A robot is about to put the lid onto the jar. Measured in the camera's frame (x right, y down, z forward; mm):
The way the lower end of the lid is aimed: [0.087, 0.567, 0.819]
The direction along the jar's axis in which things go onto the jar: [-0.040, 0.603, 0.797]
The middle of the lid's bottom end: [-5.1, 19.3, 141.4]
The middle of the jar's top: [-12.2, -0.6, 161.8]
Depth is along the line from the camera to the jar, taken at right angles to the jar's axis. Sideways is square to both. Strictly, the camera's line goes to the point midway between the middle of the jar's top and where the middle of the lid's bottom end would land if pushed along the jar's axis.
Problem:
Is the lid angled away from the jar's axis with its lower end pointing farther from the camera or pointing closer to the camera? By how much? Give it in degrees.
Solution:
farther, 2°
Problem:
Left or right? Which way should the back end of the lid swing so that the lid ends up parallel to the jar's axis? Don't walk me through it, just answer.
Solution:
right
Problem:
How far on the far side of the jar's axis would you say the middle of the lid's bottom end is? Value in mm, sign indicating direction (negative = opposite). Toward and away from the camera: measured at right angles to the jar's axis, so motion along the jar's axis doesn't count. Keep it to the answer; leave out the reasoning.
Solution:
-28.4
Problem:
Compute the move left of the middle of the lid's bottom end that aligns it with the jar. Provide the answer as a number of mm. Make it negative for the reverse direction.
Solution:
5.8
